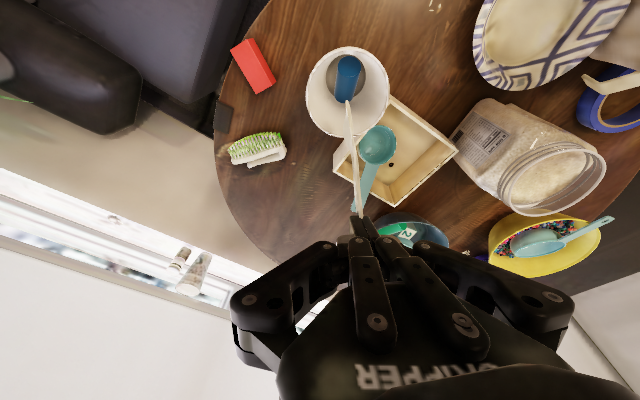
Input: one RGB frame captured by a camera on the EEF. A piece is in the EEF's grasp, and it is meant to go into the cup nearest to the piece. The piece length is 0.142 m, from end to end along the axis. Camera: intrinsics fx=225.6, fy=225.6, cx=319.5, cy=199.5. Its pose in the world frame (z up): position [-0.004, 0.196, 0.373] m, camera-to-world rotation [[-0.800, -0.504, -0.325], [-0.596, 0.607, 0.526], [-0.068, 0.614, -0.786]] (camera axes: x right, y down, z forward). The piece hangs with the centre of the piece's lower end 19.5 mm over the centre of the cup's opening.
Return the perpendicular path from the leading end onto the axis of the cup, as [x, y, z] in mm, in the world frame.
[3.0, -2.5, 0.0]
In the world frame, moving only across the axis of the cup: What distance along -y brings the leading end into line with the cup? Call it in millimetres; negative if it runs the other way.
2.5
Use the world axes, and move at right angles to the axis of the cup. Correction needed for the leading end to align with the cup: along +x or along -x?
+x
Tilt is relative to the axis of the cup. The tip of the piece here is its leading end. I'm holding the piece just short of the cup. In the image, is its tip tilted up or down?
Up
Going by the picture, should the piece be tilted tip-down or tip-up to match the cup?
tip-down
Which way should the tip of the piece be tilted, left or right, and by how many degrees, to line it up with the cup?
Right, 5.0 degrees
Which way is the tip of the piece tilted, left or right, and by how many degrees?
Left, 5.0 degrees
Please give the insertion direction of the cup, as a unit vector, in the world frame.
[0.00, 0.00, -1.00]
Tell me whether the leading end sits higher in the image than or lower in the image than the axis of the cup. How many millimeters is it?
lower, 3.8 mm
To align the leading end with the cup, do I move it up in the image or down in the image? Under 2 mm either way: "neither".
up
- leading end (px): (347, 107)
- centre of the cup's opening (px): (346, 98)
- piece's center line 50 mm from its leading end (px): (352, 144)
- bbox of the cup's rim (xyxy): [307, 50, 386, 136]
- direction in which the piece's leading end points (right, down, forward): [-0.02, -0.87, 0.49]
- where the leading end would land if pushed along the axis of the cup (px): (347, 101)
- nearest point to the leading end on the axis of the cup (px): (346, 103)
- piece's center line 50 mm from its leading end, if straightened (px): (349, 124)
